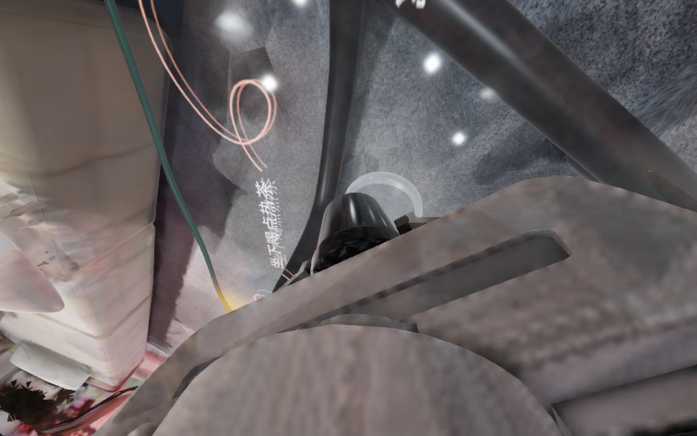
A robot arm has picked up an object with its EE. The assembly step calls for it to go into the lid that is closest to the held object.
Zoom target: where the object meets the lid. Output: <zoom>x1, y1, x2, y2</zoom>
<zoom>250, 120, 450, 320</zoom>
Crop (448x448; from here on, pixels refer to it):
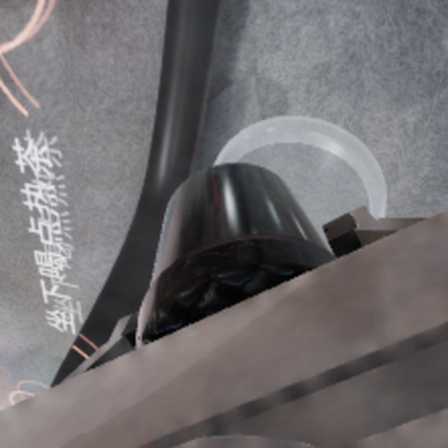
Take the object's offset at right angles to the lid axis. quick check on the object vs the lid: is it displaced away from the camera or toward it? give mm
away from the camera, 5 mm
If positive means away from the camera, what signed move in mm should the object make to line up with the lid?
-5 mm
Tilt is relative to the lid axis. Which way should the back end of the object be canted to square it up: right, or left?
It should be canted left.
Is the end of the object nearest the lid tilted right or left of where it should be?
left
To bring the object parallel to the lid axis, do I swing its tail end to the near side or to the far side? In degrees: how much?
6° to the far side
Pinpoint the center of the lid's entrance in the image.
x=291, y=213
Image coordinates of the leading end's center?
x=231, y=220
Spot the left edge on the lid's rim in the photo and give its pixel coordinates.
x=217, y=191
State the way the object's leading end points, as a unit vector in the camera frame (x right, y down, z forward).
[-0.08, -0.55, 0.83]
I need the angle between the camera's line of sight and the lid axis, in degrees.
35
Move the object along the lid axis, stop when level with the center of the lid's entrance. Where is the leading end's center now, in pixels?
x=236, y=207
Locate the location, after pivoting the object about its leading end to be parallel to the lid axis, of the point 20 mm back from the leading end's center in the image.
x=219, y=252
